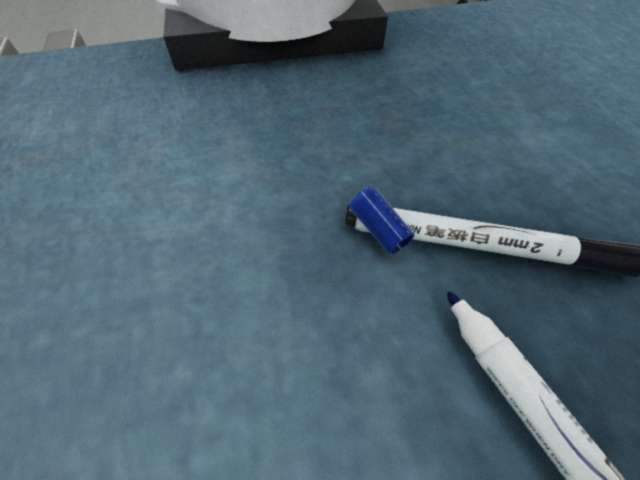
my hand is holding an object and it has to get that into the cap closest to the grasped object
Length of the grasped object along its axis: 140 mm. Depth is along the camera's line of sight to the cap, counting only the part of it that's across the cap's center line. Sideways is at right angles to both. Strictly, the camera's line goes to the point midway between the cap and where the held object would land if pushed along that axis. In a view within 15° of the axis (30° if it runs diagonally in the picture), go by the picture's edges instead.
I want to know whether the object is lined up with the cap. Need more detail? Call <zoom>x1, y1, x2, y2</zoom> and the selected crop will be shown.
<zoom>360, 200, 520, 360</zoom>
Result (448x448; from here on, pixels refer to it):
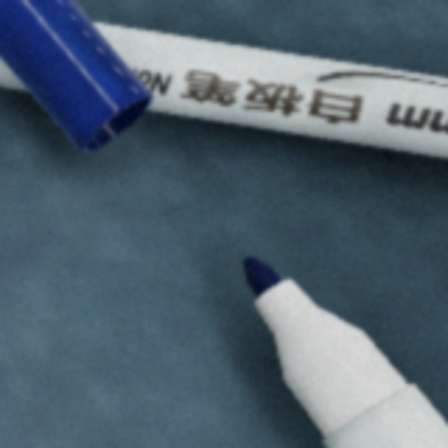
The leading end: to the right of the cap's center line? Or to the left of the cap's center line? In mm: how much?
Right, 1.7 mm
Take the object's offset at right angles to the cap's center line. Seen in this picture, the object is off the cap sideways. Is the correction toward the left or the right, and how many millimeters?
Toward the left, 1.7 mm
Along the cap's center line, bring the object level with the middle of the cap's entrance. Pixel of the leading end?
[123, 115]
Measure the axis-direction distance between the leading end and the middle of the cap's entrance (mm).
29.0 mm
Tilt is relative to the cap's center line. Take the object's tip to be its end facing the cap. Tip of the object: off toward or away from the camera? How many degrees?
Away, 10°
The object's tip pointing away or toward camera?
away
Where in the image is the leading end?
[247, 259]
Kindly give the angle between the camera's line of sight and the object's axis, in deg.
78°
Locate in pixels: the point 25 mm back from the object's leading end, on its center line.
[362, 406]
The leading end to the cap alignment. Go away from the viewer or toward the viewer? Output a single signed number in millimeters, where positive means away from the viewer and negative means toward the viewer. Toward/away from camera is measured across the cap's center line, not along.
2.7
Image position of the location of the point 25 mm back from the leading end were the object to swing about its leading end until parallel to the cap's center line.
[368, 400]
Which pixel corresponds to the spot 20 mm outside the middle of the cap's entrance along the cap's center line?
[199, 220]
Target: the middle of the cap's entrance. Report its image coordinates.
[118, 124]
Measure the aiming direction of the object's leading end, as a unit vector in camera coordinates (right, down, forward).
[-0.44, -0.74, 0.51]
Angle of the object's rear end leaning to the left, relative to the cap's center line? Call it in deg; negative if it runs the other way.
3
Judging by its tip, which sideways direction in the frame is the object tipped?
Right
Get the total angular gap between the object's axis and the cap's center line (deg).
11°
